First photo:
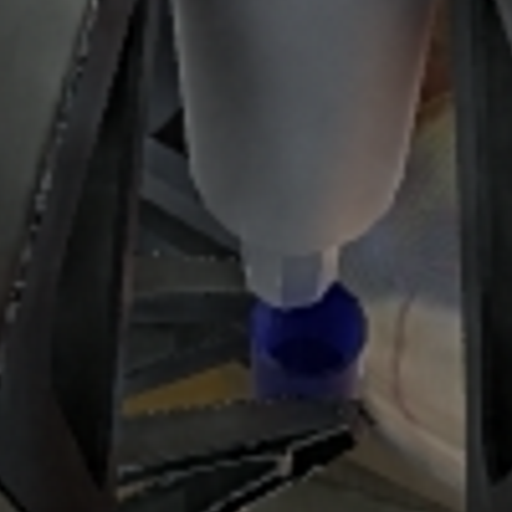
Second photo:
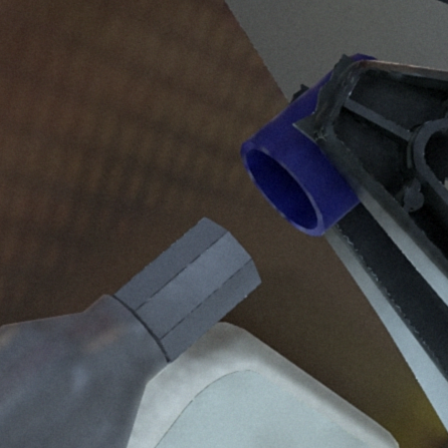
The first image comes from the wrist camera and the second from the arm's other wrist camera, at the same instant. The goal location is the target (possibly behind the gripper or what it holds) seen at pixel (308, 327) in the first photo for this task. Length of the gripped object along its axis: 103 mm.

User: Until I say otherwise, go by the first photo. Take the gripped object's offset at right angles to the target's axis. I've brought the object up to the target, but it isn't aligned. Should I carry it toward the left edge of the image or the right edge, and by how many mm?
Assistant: The right edge, 3.5 mm
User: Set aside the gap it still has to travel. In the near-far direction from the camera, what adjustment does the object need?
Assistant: Move it nearer the camera.
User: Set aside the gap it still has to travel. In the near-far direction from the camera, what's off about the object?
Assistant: It's too far from the camera.
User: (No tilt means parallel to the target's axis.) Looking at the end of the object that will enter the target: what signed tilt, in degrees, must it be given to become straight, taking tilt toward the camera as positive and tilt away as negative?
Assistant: 5°
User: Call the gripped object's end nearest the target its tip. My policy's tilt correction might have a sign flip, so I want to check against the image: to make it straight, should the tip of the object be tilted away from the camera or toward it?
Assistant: The tip should be tilted toward the camera.
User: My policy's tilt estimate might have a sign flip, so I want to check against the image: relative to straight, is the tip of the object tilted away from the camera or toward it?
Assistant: The tip is tilted away from the camera.
